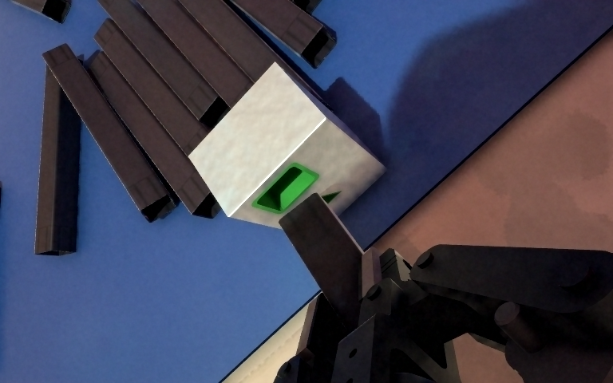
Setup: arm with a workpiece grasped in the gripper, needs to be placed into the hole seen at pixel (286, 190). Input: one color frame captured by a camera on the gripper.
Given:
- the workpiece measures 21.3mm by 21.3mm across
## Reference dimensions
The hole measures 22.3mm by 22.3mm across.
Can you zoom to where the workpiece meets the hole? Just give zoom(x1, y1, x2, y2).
zoom(230, 110, 420, 300)
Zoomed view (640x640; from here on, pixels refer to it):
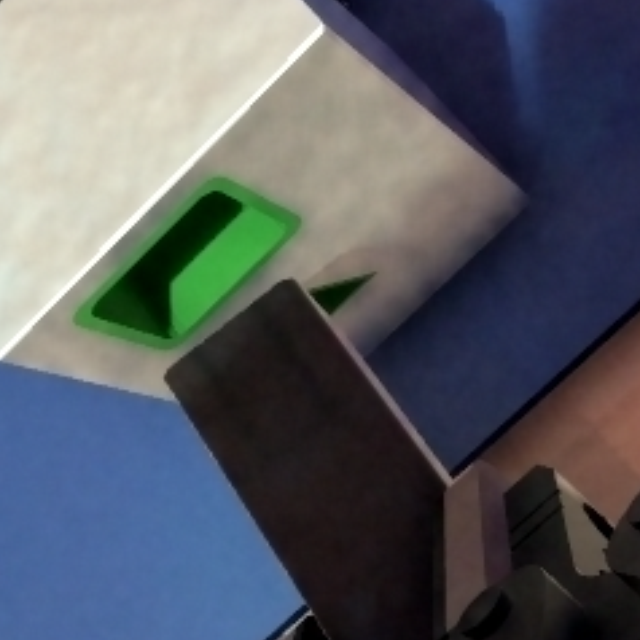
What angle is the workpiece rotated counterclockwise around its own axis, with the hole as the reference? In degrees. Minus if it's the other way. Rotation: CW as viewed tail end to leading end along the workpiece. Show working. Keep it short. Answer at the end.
Across its leading end, its midline runs from (190, 401) to (317, 302)
Matched to the hole, that would run from (197, 404) to (311, 298)
So it's rolled about 10° clockwise
=> -10
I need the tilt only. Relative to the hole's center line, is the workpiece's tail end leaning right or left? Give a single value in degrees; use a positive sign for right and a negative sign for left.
-2
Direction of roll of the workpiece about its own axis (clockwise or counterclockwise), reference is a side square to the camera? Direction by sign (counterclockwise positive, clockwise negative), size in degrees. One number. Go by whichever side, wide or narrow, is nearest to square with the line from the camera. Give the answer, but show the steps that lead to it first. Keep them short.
Across its leading end, its midline runs from (190, 401) to (317, 302)
Square to the camera, that would run from (187, 398) to (320, 306)
So it's rolled about 6° counterclockwise
=> 6
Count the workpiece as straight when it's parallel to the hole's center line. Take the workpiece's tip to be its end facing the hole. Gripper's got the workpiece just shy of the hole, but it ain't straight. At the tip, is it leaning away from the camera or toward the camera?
Away
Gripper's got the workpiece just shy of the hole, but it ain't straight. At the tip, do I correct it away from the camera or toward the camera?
Toward
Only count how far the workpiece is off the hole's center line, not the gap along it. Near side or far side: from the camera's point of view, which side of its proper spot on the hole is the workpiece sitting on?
Far side
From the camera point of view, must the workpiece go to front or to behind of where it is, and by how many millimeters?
To front, 12.6 mm
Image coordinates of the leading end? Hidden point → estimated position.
(253, 352)
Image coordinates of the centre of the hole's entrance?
(192, 269)
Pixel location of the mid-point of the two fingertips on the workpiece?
(438, 638)
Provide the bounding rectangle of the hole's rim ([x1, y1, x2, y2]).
[84, 186, 291, 341]
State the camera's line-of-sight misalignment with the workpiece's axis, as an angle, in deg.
61°
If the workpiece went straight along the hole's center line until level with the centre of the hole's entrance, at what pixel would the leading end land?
(217, 304)
